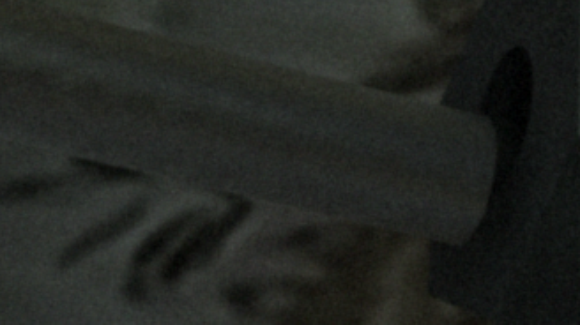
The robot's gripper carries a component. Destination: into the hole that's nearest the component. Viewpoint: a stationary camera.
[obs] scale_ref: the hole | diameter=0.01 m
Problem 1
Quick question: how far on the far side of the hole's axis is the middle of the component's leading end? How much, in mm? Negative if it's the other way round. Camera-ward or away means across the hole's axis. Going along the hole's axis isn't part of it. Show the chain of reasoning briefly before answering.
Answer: Leading end at (470, 180), hole at (502, 120)
Gap along the axis ≈ 2.6 mm
Pushed straight in, it lands at (508, 189)
Its miss has a component of 21.5 px to the near side
Scale that way ≈ 5.17 px/mm
Offset = 21.5 / 5.17 = 4.2 mm
=> -4.2

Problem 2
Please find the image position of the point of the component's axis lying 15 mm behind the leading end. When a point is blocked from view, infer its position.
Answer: (248, 126)

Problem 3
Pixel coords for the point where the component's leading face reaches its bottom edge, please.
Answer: (455, 245)

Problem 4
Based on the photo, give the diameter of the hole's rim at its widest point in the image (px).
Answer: 155 px

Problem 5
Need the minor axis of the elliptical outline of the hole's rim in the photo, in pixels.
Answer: 50 px

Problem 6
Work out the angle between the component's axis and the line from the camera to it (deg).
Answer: 71°

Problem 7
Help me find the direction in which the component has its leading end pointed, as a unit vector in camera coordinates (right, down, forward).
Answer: [0.92, 0.28, 0.28]

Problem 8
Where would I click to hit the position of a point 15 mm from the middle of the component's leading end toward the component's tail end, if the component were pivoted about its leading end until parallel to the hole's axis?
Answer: (247, 127)
